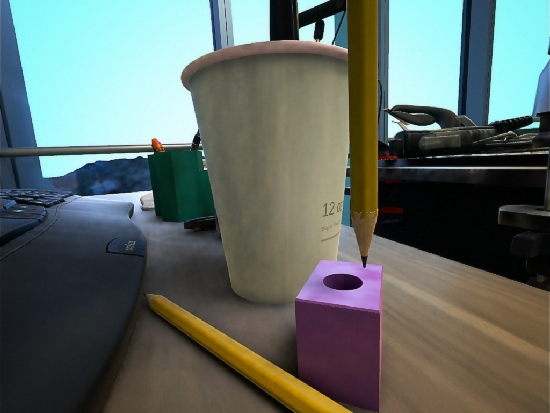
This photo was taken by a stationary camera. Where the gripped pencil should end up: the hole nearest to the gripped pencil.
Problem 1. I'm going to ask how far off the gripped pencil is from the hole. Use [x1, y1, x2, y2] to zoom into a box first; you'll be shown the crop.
[260, 150, 470, 360]
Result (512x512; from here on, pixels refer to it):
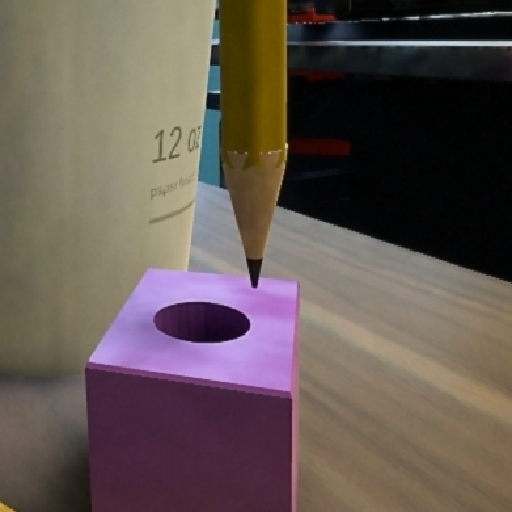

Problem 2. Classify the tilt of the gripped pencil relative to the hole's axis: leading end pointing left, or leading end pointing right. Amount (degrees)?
0 degrees

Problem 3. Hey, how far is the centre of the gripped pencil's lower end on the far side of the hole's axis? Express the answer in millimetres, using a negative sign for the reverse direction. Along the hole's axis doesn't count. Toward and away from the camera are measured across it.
-2

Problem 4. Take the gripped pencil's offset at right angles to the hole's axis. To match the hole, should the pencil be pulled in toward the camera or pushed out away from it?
Pushed out

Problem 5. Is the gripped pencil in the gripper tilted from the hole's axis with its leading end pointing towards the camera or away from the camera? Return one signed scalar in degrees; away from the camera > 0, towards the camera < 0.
4
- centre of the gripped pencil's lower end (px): [254, 287]
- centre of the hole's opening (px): [201, 320]
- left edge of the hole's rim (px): [152, 317]
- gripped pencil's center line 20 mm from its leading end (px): [253, 123]
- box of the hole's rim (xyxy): [153, 301, 250, 342]
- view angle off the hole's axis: 65 degrees
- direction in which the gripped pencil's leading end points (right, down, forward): [0.08, 0.97, 0.22]
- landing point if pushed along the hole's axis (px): [254, 331]
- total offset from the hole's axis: 7 mm
